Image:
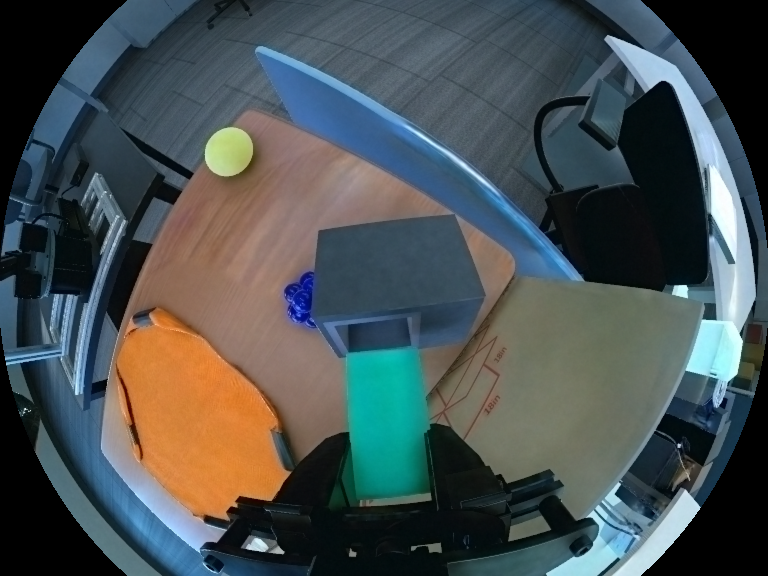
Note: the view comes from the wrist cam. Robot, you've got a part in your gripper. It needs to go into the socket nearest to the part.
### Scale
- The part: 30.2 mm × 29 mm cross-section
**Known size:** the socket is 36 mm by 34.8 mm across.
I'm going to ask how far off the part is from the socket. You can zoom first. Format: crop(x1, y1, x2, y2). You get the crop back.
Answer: crop(200, 276, 500, 576)
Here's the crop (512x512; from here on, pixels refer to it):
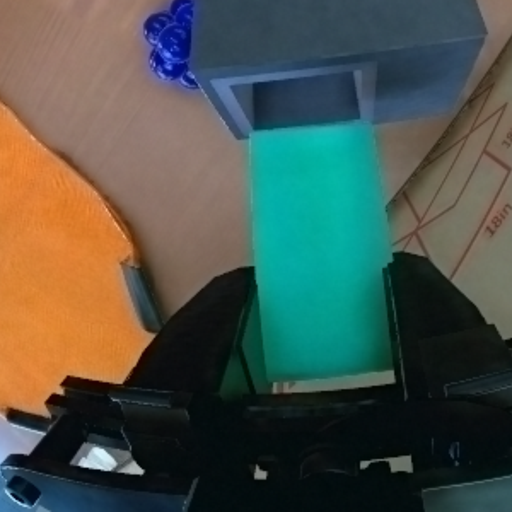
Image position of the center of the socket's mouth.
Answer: (301, 104)
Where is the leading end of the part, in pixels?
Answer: (311, 147)
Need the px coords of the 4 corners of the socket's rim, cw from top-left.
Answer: (228, 85), (361, 69), (360, 119), (253, 130)
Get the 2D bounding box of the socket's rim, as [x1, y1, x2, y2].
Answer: [228, 69, 361, 130]
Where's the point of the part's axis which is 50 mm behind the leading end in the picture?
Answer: (329, 332)
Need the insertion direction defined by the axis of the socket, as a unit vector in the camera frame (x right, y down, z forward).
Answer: [-0.09, -0.82, 0.57]
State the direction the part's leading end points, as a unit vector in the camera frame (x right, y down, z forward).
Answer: [-0.09, -0.79, 0.61]
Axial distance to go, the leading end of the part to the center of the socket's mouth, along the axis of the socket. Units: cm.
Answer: 1.60 cm
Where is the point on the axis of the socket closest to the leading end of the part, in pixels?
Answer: (305, 154)
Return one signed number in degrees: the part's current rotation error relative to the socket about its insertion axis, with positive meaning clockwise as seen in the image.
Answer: 5
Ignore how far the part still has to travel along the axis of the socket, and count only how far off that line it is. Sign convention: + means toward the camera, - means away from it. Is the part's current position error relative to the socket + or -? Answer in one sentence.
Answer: The error is +.
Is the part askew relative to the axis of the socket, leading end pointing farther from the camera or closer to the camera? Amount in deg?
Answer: farther, 3 deg
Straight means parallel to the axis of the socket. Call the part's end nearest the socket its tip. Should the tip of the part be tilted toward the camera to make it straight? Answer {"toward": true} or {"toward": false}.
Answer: {"toward": true}
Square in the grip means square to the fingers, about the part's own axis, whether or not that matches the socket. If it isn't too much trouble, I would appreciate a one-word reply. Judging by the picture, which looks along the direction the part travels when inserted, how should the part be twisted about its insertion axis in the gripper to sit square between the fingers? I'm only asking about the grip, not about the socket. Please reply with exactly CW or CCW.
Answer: CCW
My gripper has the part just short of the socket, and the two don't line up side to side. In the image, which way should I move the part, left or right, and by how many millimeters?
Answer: Left, 1.7 mm
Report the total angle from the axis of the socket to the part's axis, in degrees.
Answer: 3 deg
